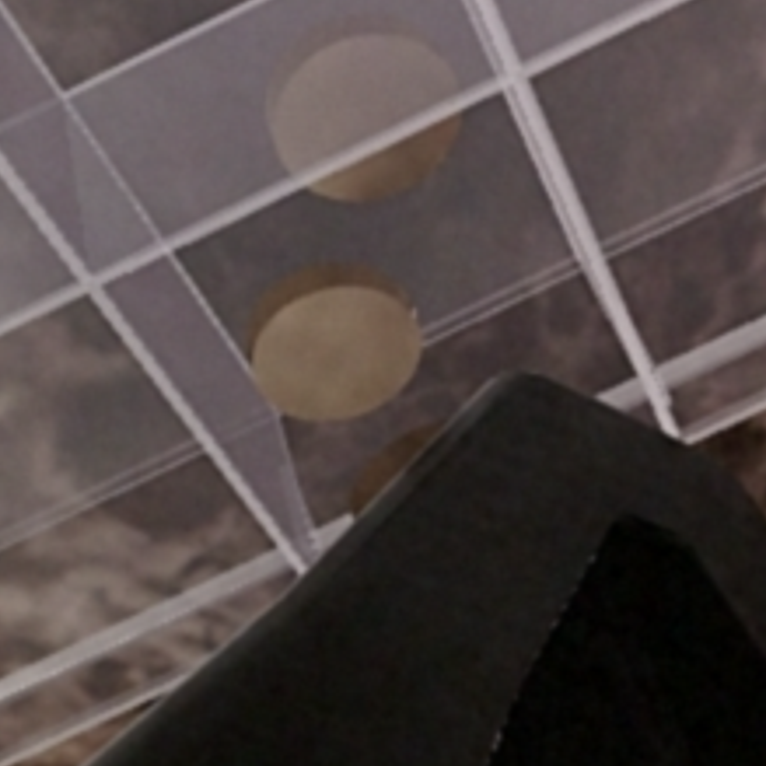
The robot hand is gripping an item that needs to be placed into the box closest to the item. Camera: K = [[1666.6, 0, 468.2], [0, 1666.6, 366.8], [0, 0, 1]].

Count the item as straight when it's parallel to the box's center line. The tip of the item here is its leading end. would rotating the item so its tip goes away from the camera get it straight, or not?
yes

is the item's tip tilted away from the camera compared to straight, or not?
no

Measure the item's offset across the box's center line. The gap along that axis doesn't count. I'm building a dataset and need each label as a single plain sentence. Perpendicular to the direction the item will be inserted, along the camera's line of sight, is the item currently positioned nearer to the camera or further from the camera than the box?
It is positioned further from the camera.

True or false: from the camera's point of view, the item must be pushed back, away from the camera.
False
